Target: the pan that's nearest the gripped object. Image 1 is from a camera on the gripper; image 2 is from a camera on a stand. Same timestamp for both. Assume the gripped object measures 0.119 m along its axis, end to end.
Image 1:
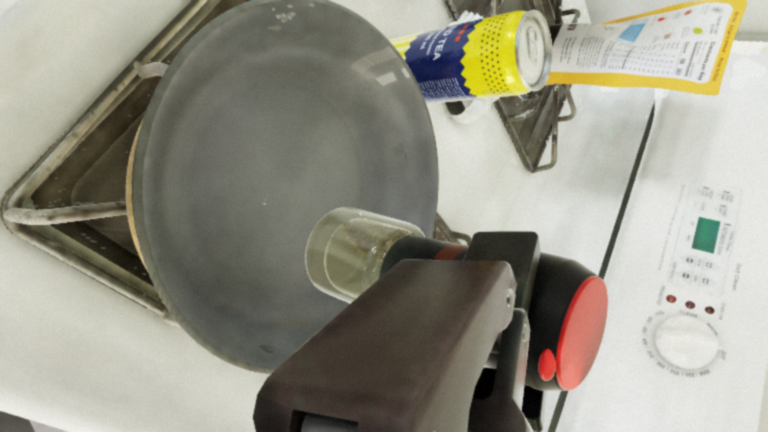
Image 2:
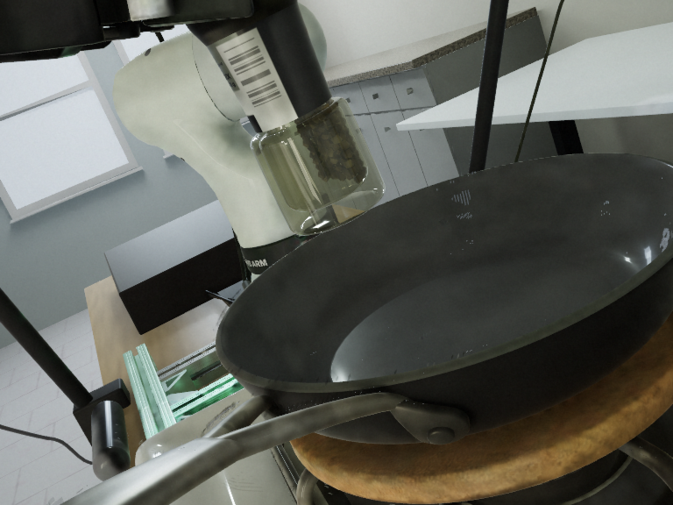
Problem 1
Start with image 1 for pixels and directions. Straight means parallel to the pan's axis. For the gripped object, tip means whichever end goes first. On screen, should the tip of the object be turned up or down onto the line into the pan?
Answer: down
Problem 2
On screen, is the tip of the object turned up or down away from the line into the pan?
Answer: up
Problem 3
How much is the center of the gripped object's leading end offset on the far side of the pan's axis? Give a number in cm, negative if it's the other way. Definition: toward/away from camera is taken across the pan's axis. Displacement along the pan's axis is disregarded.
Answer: -1.79
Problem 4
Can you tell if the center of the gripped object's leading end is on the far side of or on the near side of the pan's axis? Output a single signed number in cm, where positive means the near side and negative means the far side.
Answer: +1.79
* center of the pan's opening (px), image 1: [330, 191]
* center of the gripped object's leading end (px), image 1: [338, 249]
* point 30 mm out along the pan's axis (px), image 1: [368, 194]
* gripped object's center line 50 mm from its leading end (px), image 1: [416, 276]
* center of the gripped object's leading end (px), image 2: [339, 211]
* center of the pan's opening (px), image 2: [436, 247]
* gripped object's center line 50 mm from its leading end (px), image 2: [286, 98]
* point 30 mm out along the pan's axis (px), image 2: [413, 183]
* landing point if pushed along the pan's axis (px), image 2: [367, 281]
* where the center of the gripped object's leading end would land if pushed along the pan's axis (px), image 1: [297, 240]
